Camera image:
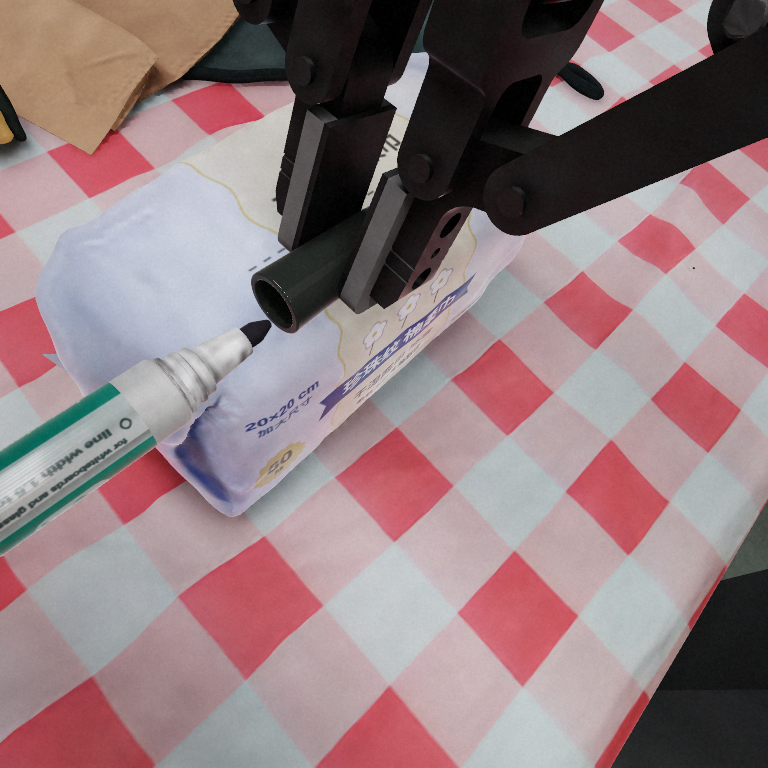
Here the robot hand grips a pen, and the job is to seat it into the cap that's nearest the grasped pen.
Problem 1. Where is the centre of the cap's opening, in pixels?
(273, 304)

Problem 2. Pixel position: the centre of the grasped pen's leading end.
(269, 322)

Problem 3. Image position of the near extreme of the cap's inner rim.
(282, 298)

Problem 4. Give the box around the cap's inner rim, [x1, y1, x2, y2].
[255, 280, 292, 327]

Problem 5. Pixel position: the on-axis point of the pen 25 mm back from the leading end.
(176, 385)

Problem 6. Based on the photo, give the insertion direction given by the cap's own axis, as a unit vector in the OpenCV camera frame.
[0.68, -0.58, 0.44]

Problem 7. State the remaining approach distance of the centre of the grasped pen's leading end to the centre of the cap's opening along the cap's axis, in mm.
4 mm

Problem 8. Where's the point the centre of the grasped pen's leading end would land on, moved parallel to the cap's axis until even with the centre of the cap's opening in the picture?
(282, 313)

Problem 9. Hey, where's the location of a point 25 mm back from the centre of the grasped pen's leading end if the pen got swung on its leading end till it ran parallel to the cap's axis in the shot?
(178, 386)

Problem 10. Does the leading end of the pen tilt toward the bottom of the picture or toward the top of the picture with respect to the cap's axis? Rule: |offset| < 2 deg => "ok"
ok

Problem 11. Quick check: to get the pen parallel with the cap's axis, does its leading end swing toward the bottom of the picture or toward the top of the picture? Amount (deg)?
1.2 deg up

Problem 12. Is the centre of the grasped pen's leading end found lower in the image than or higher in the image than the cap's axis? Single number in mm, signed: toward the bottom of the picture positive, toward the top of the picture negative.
+3

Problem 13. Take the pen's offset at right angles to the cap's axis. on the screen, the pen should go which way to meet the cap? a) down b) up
b

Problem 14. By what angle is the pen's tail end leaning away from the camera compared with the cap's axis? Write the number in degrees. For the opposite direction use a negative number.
+0.5
